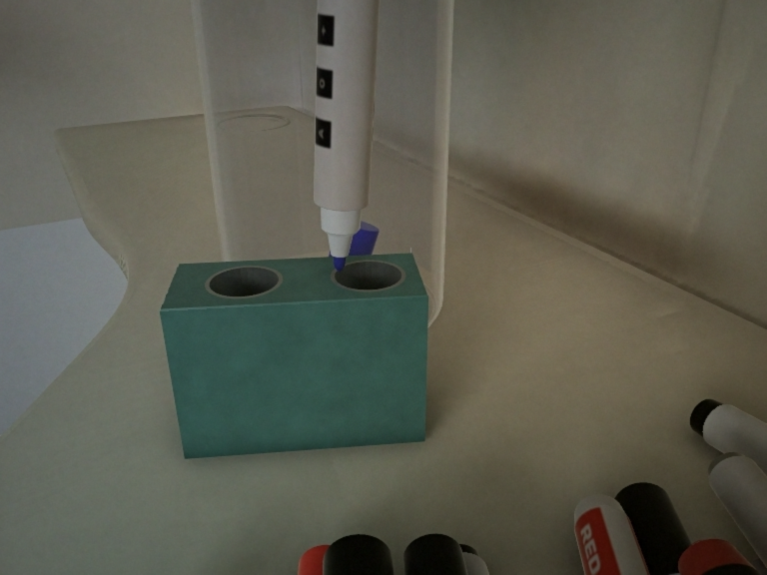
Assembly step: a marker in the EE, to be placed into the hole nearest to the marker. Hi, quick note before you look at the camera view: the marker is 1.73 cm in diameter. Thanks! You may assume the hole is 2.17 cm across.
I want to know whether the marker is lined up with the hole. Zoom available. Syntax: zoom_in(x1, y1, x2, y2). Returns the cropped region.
zoom_in(210, 80, 480, 350)
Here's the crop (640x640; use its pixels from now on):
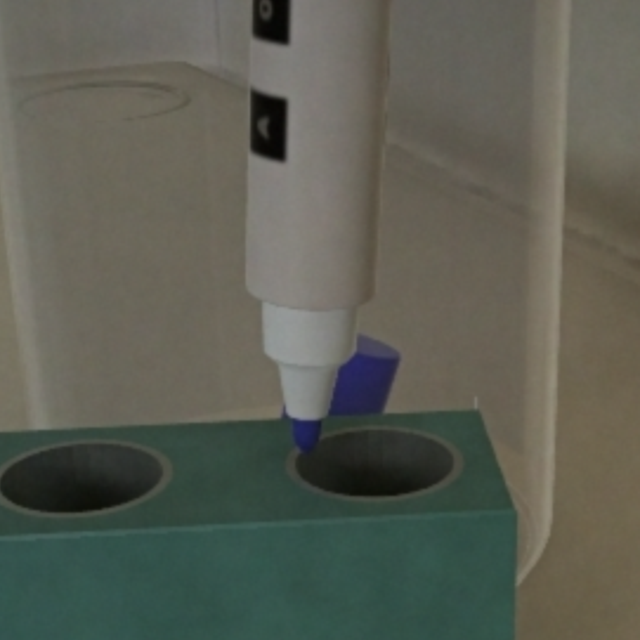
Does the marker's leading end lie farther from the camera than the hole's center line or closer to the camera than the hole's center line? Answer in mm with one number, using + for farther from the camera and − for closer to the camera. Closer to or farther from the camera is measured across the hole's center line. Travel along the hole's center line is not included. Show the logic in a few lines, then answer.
Leading end at (305, 452), hole at (374, 462)
Gap along the axis ≈ 0.4 mm
Pushed straight in, it lands at (305, 454)
Its miss has a component of 9.1 px farther from the camera
Scale that way ≈ 3.06 px/mm
Offset = 9.1 / 3.06 = 3.0 mm
So: +3.0
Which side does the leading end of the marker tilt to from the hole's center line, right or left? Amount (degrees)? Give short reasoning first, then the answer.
Leading end at (305, 452)
50 mm back along its center line: (319, 85)
If it were straight, that would be at (291, 86)
The difference has a component of 27.5 px right
At about 8.05 px/mm, that's 27.5 / 8.05 = 3.4 mm
Its top leans asin(3.4 / 50) = 4° that way, so its leading end points left
So: Left, 4°
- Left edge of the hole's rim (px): (294, 464)
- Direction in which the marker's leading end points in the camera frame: [-0.06, 0.91, 0.42]
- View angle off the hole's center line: 65°
